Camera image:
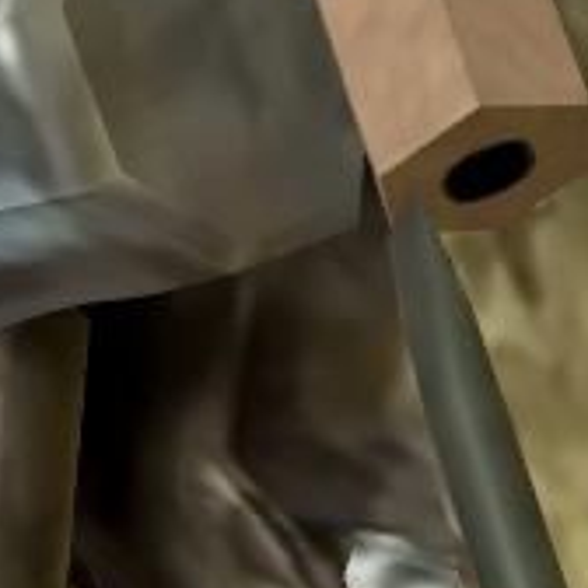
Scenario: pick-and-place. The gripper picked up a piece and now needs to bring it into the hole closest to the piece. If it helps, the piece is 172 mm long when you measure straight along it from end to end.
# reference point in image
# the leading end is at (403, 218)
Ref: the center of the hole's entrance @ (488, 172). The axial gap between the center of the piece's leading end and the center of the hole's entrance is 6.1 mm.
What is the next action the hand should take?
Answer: Swing the piece's tail end 8 degrees to the far side, pivoting on its leading end. Shift the piece 6.1 mm right and 9.5 mm to the far side. Then slide it straight in.
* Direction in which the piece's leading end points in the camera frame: [-0.25, -0.88, 0.40]
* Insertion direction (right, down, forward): [-0.28, -0.92, 0.27]
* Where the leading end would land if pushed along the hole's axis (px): (375, 134)
